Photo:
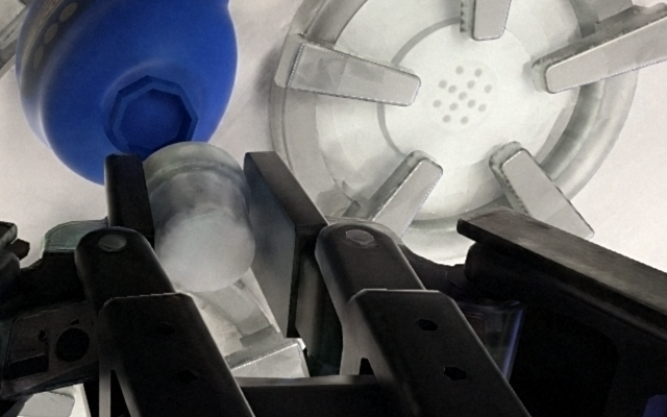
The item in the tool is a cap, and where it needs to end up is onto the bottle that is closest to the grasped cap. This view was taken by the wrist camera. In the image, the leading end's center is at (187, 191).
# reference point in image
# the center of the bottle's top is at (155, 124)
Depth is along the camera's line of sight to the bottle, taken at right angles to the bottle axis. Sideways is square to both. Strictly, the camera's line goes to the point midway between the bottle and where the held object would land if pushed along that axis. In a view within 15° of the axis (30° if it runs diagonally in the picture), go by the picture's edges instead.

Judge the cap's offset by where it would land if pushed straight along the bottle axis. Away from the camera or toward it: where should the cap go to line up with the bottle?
Toward it
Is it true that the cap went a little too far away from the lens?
Yes
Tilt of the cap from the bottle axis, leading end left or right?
Right
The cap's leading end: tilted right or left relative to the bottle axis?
Right
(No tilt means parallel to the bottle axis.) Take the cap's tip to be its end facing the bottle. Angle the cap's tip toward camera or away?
away
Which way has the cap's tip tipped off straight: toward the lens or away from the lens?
Toward the lens, by 5°.
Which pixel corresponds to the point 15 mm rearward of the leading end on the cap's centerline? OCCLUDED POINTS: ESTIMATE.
(198, 228)
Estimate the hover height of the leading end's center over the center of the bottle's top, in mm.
14.4
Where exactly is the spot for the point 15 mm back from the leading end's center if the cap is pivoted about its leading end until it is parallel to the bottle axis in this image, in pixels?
(204, 219)
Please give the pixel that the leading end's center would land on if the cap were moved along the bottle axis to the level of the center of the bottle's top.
(173, 167)
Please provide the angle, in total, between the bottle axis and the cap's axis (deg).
9
